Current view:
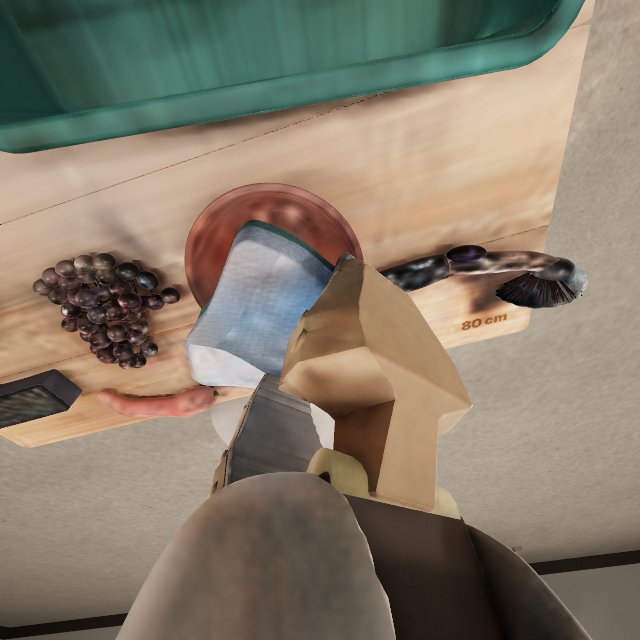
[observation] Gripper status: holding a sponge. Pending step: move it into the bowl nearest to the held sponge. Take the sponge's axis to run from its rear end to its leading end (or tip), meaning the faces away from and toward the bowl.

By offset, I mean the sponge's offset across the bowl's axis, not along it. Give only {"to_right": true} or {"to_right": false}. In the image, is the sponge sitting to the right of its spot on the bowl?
{"to_right": true}
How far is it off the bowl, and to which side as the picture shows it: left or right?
28 mm to the right
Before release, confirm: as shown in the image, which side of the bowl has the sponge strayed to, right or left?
Right
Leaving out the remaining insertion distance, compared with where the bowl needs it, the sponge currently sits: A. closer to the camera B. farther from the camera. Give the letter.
A
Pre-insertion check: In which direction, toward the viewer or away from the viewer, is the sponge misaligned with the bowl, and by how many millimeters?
Toward the viewer, 19 mm
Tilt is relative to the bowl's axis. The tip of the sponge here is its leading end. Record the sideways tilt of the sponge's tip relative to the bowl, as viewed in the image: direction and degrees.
Left, 2°
